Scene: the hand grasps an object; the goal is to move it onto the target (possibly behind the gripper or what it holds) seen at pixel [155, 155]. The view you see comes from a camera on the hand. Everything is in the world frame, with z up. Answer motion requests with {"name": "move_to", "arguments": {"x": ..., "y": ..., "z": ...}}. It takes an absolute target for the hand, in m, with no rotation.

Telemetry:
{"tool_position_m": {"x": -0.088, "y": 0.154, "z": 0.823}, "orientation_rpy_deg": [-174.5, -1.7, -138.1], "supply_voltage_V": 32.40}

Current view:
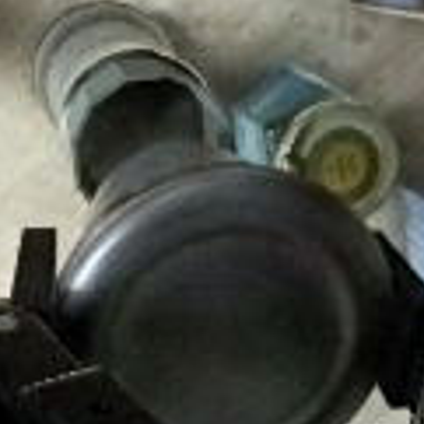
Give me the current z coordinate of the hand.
0.823 m
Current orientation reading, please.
[-174.5, -1.7, -138.1]
